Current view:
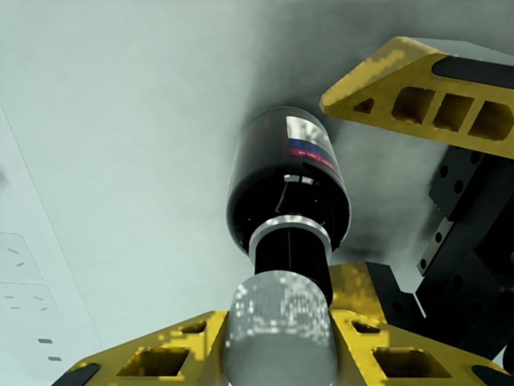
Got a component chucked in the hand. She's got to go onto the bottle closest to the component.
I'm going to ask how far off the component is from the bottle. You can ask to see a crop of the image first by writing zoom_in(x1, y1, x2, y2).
zoom_in(170, 196, 360, 386)
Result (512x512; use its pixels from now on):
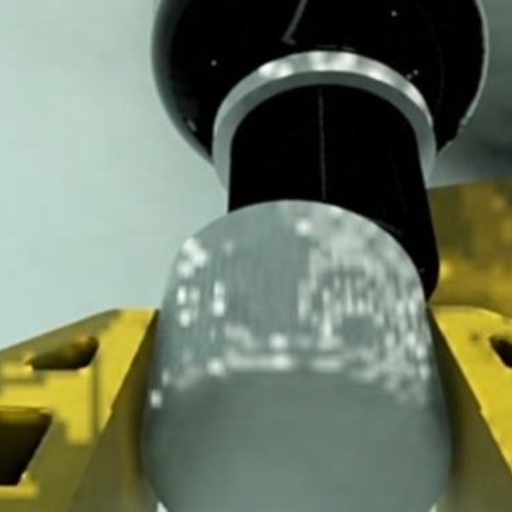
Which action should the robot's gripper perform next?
Swing the component's rear end 10.4 degrees to the far side, pivoting on its leading end. Move the component 4 mm right. Then push it straight on.
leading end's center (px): (291, 305)
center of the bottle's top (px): (331, 274)
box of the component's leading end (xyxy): [162, 199, 422, 400]
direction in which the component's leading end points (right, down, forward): [0.04, -0.41, 0.91]
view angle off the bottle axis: 51.5 degrees
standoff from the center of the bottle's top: 4 mm
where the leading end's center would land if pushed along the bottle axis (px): (290, 277)
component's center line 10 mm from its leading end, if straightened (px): (293, 393)
